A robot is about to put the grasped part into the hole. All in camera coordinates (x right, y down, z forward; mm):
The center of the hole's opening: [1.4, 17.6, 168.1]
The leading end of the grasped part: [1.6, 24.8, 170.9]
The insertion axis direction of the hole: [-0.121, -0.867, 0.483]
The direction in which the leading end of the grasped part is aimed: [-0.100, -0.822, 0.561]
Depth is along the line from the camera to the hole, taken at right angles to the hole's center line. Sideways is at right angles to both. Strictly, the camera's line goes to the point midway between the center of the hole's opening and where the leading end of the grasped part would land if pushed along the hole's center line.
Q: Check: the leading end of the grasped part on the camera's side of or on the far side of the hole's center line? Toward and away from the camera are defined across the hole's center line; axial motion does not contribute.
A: far side
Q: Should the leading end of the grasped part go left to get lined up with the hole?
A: no
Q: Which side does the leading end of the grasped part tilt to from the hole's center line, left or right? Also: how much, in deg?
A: 0.9° right
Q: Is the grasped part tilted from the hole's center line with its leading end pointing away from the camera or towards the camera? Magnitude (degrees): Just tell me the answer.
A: 5.3° away
